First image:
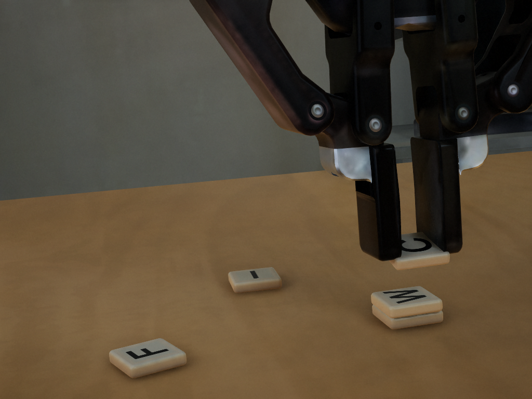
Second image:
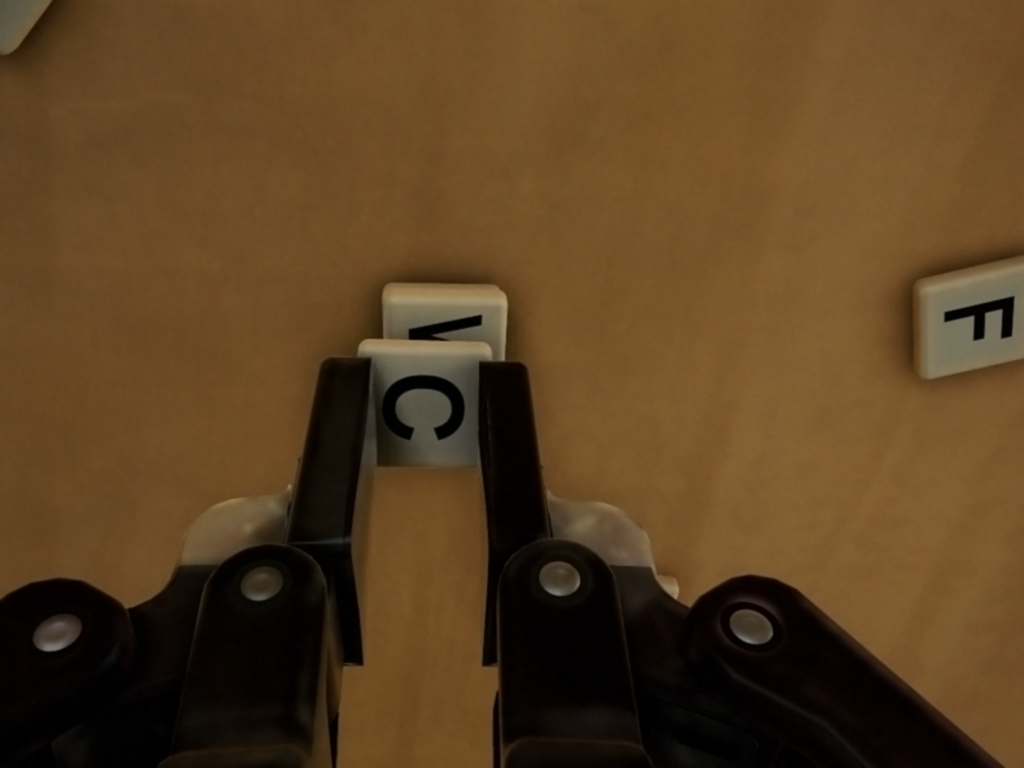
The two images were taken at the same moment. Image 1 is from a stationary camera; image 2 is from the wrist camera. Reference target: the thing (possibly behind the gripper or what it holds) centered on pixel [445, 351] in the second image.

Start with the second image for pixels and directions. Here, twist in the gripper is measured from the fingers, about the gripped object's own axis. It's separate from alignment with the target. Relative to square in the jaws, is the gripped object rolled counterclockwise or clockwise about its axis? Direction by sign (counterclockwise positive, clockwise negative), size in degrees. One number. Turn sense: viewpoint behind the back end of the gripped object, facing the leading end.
-1
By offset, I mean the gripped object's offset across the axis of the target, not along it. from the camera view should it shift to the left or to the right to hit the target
to the right
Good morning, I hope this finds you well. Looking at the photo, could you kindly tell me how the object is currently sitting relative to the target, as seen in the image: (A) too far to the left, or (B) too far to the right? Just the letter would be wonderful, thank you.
A
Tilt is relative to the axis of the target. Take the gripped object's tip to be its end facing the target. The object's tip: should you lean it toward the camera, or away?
toward
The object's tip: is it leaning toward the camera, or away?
away
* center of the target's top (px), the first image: (405, 295)
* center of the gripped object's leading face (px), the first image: (412, 255)
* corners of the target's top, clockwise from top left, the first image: (369, 292), (420, 284), (443, 299), (389, 307)
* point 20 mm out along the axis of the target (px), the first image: (403, 237)
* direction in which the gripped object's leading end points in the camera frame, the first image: [0.02, 0.92, 0.39]
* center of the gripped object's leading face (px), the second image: (424, 399)
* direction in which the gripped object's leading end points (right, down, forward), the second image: [-0.07, -0.37, 0.93]
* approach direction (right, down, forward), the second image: [-0.05, -0.56, 0.83]
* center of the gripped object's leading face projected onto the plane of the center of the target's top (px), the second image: (426, 350)
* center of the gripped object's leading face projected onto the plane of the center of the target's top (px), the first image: (414, 294)
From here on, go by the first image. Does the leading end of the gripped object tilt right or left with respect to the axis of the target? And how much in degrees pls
left, 4°
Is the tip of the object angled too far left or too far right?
Too far left
